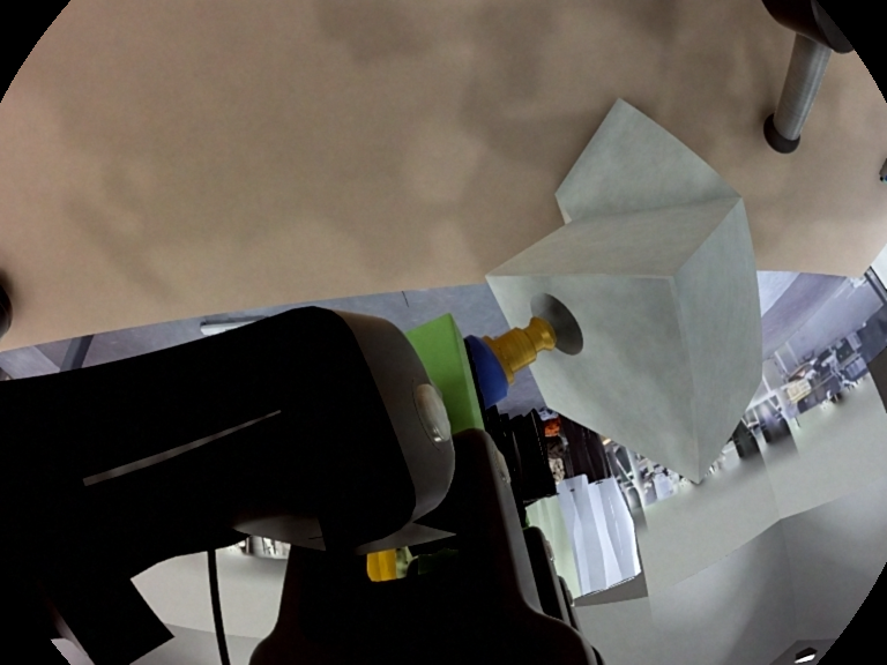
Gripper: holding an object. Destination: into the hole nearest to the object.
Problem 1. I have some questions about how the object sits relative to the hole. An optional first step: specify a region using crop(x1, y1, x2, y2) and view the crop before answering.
crop(460, 250, 630, 420)
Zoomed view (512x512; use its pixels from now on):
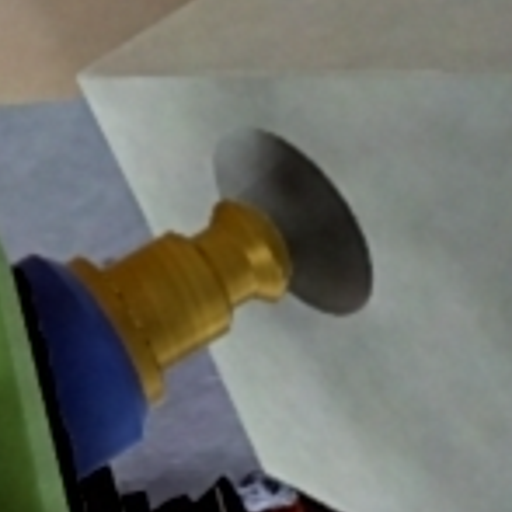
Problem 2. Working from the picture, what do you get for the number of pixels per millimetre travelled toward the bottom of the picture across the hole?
11.2
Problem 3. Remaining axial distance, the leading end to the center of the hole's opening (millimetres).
4.0 mm
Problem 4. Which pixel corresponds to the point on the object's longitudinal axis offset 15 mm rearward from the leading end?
(120, 328)
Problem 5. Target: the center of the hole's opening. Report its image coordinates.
(289, 223)
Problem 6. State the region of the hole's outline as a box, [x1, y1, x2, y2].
[213, 126, 373, 315]
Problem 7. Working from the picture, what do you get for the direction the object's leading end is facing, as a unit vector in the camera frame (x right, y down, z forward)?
[0.87, -0.48, 0.11]
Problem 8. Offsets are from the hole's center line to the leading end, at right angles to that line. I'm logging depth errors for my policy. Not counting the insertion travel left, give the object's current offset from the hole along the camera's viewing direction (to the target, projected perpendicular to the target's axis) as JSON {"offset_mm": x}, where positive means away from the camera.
{"offset_mm": -2.1}
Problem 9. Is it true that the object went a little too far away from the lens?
No
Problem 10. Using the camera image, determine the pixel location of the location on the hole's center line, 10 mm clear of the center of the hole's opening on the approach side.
(209, 286)
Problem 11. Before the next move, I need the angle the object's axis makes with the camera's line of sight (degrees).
68°
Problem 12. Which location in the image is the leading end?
(266, 240)
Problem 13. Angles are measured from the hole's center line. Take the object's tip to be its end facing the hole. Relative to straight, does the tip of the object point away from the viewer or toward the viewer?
toward
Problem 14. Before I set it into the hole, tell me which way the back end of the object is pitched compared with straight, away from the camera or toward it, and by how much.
Away from the camera by 6°
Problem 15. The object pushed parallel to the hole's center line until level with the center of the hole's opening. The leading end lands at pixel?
(298, 215)
